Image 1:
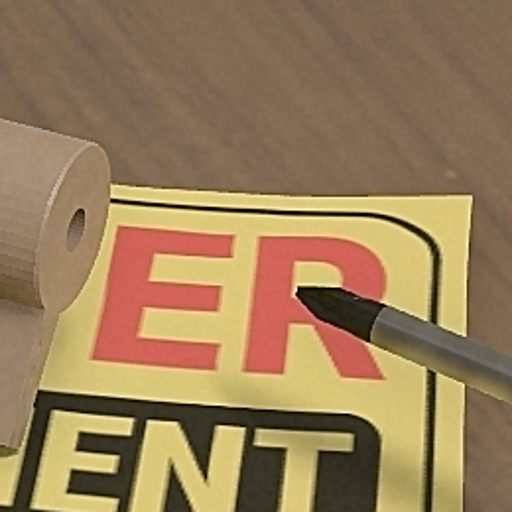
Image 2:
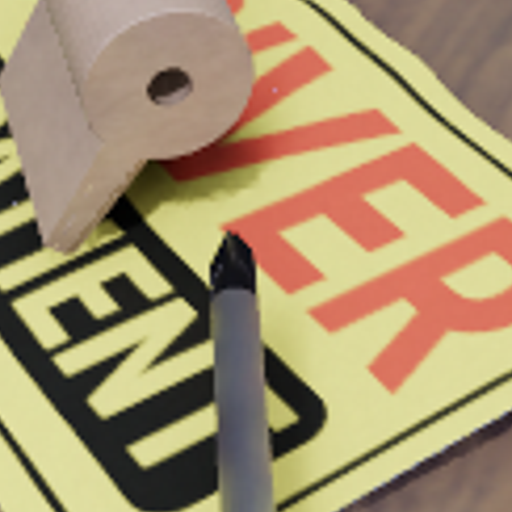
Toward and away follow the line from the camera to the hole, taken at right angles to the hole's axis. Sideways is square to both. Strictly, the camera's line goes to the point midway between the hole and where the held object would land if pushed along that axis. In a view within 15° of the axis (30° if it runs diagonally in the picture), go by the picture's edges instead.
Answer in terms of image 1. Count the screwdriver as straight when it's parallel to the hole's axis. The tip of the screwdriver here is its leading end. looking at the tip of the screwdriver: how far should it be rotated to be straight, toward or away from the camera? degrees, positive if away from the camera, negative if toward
-11°
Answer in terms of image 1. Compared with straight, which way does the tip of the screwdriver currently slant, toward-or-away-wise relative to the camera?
Away from the camera
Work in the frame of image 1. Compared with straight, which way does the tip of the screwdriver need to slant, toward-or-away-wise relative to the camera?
Toward the camera
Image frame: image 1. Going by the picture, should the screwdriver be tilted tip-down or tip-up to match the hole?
tip-down
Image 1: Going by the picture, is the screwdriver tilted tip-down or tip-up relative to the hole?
tip-up
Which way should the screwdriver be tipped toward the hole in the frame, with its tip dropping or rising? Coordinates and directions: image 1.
dropping
